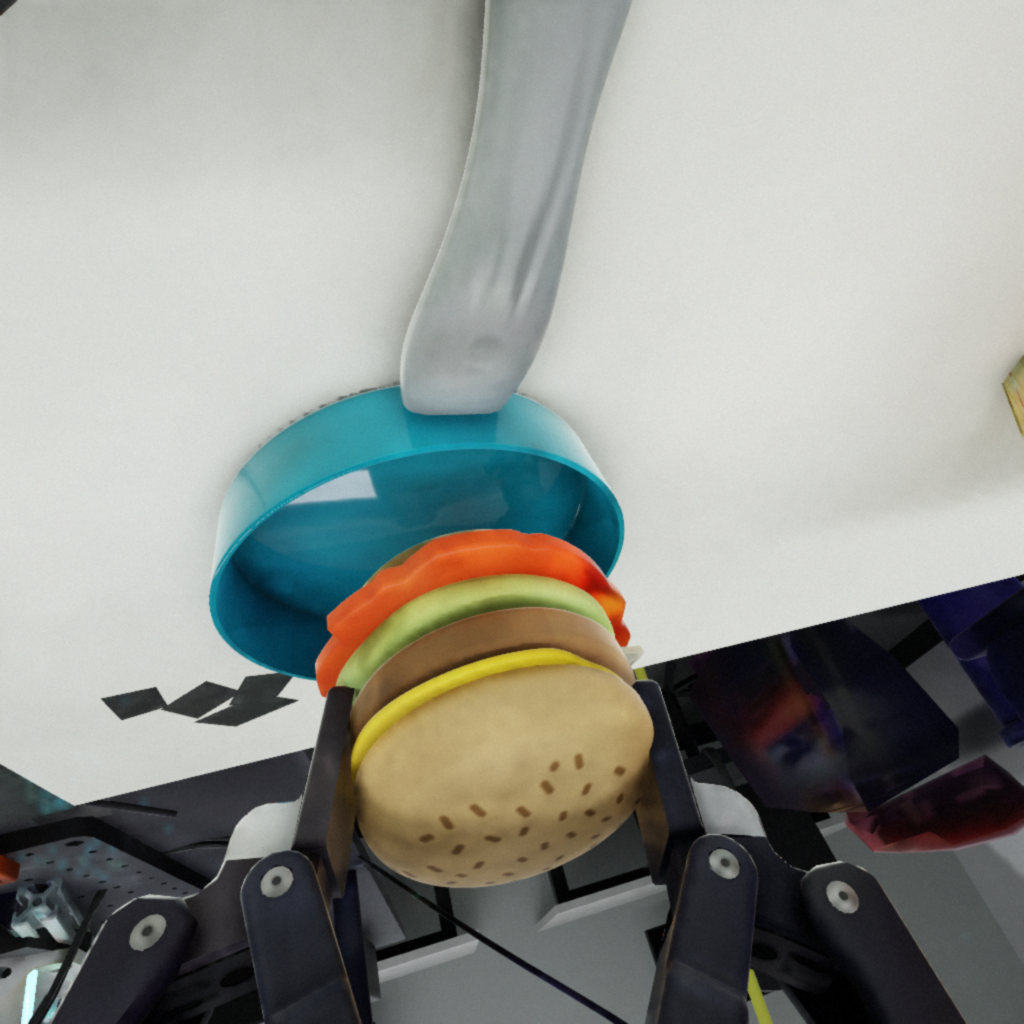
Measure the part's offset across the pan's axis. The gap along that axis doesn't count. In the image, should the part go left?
Yes
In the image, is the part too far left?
No
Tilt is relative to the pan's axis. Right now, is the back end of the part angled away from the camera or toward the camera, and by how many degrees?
Toward the camera, 12 degrees
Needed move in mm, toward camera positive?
-1 mm
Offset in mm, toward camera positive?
1 mm
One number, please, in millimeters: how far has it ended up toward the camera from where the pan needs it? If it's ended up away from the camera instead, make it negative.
+1 mm
